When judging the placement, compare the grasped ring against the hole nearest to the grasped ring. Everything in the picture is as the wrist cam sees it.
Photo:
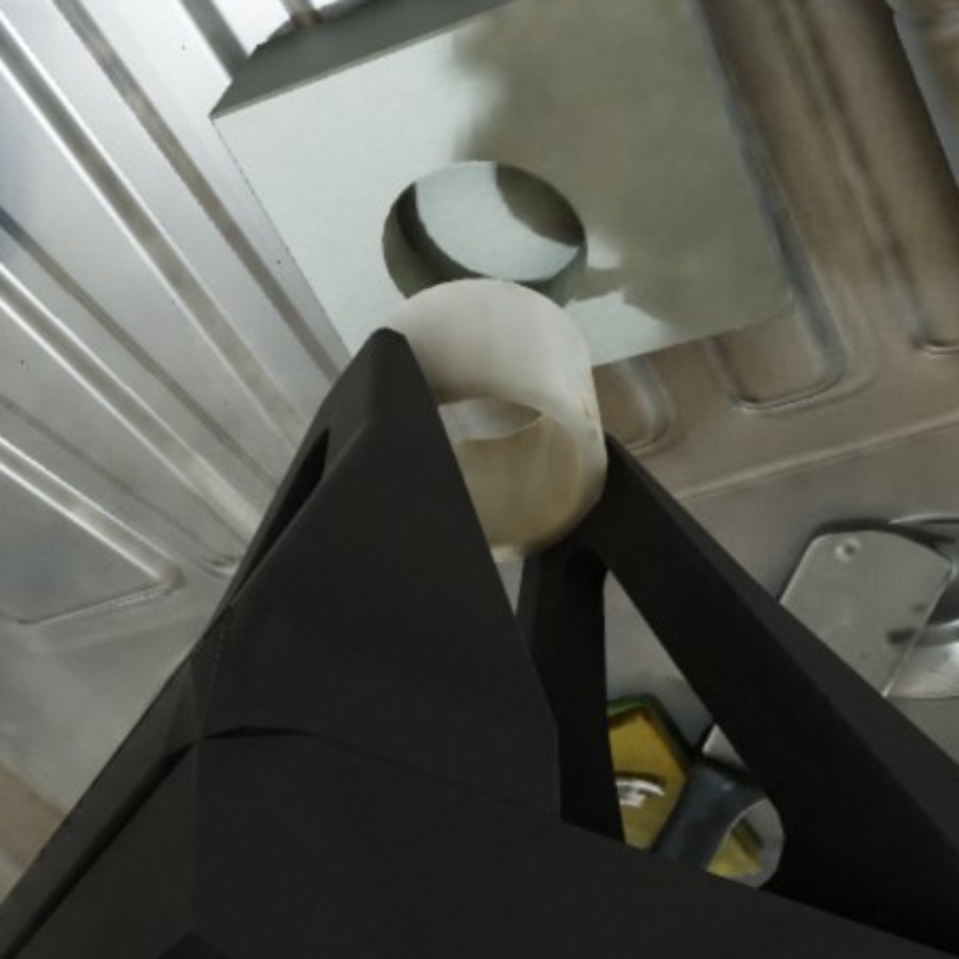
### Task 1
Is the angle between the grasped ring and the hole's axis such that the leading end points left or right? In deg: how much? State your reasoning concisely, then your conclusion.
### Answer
Leading end at (476, 368)
20 mm back along its center line: (481, 477)
If it were straight, that would be at (458, 476)
The difference has a component of 23.0 px right
At about 8.61 px/mm, that's 23.0 / 8.61 = 2.7 mm
Its rear end leans asin(2.7 / 20) = 8° that way, so its leading end points left
Final answer: Left, 8 degrees
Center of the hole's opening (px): (484, 252)
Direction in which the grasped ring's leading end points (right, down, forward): [-0.03, -0.54, 0.84]
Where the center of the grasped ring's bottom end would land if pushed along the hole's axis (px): (496, 253)
